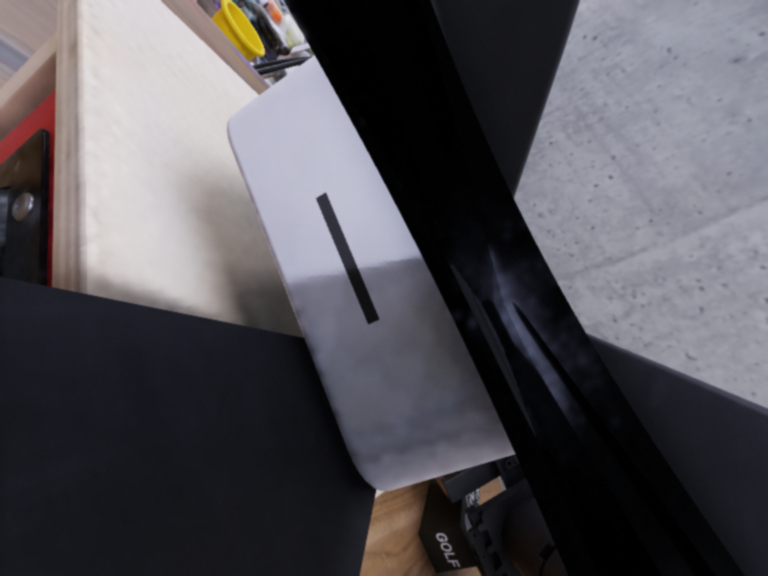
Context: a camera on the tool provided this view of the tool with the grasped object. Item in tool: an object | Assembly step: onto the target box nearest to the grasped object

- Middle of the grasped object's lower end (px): [376, 292]
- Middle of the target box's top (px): [324, 268]
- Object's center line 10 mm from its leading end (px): [406, 278]
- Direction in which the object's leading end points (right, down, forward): [-0.87, 0.41, 0.27]
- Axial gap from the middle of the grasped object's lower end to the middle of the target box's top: 20 mm
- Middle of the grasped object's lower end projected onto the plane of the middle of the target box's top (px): [322, 316]
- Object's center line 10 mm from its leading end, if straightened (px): [406, 278]
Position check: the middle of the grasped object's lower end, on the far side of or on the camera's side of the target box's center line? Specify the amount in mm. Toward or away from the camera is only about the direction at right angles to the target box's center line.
17 mm to the camera's side
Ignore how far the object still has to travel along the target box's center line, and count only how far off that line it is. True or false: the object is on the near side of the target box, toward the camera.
True
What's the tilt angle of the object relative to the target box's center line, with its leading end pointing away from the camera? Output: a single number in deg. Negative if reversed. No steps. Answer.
-2
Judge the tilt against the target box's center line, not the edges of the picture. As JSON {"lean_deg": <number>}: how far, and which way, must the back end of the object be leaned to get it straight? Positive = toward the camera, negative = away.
{"lean_deg": 2}
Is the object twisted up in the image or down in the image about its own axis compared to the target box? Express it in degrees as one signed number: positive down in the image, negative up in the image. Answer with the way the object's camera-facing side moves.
12
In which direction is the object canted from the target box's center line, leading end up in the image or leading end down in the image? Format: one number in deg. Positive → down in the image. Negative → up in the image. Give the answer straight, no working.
1
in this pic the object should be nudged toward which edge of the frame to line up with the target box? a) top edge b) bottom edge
a
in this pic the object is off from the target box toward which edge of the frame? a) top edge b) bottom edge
b
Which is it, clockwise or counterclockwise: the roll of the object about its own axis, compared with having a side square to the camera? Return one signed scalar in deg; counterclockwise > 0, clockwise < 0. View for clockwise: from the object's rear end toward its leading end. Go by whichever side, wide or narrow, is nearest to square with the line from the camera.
-8
